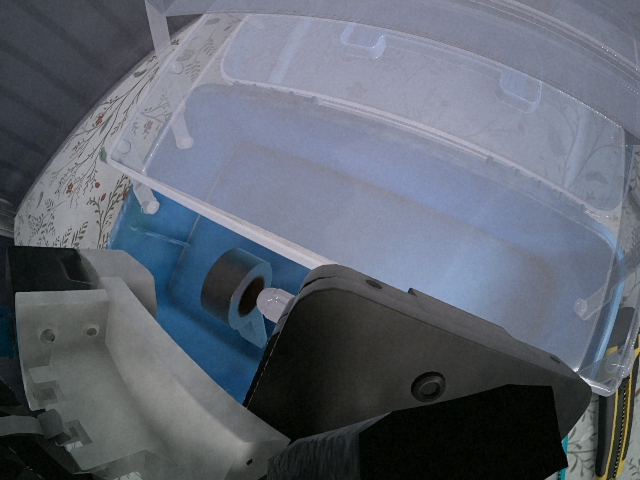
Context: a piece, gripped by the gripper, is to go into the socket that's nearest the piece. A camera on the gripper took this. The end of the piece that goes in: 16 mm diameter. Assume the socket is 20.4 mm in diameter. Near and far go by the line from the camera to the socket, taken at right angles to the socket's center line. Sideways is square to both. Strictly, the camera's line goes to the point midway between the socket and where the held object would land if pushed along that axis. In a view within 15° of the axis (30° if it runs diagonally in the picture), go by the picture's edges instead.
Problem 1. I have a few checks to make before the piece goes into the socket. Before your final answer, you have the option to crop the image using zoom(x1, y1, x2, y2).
zoom(210, 240, 310, 340)
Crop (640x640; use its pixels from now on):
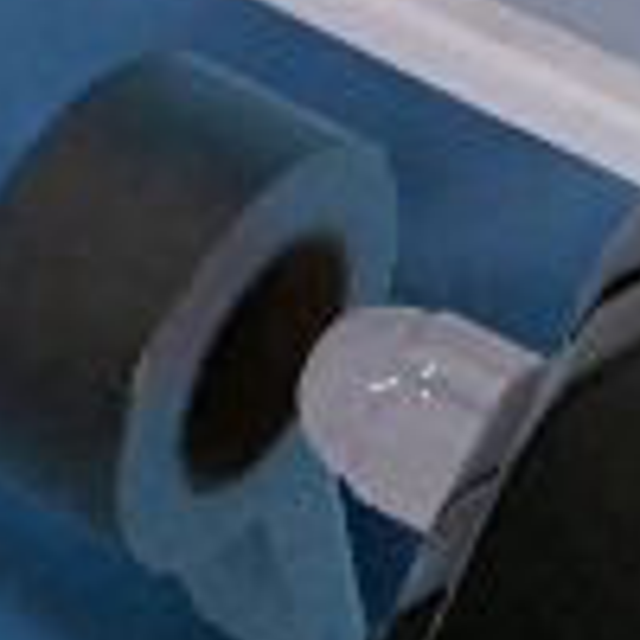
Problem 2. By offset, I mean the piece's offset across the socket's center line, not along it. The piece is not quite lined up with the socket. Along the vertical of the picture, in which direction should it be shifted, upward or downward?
Downward
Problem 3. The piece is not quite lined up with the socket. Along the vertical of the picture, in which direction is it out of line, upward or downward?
Upward
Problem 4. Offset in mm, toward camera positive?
-3 mm
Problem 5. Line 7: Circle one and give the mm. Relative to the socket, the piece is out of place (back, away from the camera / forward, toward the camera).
Back, away from the camera, 3 mm
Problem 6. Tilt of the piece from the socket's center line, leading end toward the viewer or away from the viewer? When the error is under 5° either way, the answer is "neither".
Toward
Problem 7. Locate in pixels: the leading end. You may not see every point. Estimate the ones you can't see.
(312, 357)
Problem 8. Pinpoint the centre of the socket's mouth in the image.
(267, 362)
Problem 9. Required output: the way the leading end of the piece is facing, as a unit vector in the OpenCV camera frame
[-0.90, -0.42, 0.11]
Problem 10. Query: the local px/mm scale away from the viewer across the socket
5.1
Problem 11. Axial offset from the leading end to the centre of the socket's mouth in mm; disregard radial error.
2 mm
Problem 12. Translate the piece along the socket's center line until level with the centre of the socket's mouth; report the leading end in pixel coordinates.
(294, 347)
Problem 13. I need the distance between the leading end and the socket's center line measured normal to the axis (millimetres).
4 mm
